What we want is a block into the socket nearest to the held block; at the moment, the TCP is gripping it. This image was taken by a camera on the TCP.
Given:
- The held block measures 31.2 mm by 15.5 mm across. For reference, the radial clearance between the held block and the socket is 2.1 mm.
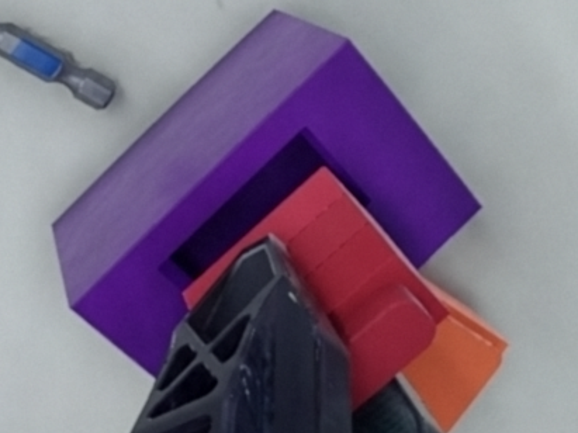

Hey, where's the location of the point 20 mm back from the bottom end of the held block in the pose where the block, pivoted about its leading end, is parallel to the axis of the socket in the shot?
(321, 307)
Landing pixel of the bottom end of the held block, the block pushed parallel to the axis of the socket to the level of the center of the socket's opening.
(264, 237)
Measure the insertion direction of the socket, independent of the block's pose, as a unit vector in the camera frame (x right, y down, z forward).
[-0.28, -0.36, 0.89]
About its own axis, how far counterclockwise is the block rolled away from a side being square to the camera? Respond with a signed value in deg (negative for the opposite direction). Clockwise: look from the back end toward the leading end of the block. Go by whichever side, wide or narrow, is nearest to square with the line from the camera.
13
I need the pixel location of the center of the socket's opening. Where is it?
(266, 233)
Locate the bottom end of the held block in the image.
(280, 256)
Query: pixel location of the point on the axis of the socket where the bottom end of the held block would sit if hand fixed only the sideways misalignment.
(283, 253)
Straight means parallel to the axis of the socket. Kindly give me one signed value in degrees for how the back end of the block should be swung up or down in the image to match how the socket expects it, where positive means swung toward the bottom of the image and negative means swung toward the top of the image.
-8°
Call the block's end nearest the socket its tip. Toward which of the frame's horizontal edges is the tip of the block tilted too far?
Toward the top edge
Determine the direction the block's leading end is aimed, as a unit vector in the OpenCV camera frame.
[-0.28, -0.49, 0.82]
